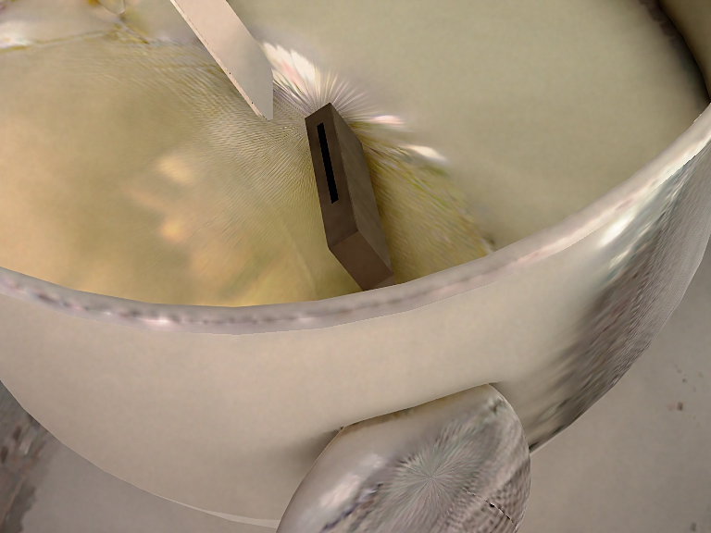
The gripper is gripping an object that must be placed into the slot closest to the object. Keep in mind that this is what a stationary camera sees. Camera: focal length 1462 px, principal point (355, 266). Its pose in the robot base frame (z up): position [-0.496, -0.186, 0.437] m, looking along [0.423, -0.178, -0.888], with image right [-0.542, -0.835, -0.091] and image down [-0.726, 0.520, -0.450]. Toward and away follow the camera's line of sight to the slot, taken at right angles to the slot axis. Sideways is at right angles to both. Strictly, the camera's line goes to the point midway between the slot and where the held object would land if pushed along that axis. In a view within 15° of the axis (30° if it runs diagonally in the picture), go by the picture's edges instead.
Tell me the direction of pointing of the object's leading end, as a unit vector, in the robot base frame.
[-0.59, -0.17, -0.79]
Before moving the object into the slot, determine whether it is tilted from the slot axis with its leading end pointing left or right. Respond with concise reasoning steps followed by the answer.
Leading end at (271, 97)
30 mm back along its center line: (206, 9)
If it were straight, that would be at (204, 12)
The difference has a component of 3.3 px right
At about 3.89 px/mm, that's 3.3 / 3.89 = 0.8 mm
Its rear end leans asin(0.8 / 30) = 2° that way, so its leading end points left
=> Left
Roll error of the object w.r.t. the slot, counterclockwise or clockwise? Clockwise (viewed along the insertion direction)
Clockwise
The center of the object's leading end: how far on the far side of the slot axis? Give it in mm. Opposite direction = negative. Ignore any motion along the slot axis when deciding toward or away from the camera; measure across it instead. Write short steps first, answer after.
Leading end at (271, 97), slot at (327, 161)
Gap along the axis ≈ 8.2 mm
Pushed straight in, it lands at (289, 119)
Its miss has a component of 56.0 px to the far side
Scale that way ≈ 1.67 px/mm
Offset = 56.0 / 1.67 = 33.5 mm
=> 33.5
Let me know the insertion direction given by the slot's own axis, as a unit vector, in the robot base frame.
[-0.56, -0.20, -0.80]
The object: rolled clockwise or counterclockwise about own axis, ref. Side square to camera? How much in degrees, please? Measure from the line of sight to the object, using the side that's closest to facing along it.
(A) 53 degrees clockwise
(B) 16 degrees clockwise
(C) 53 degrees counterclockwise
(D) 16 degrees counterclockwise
B
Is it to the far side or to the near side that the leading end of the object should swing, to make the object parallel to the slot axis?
Far side
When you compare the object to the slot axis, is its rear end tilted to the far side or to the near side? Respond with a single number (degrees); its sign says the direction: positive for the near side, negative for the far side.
-2
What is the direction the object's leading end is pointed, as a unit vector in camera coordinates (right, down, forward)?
[0.53, 0.70, 0.48]
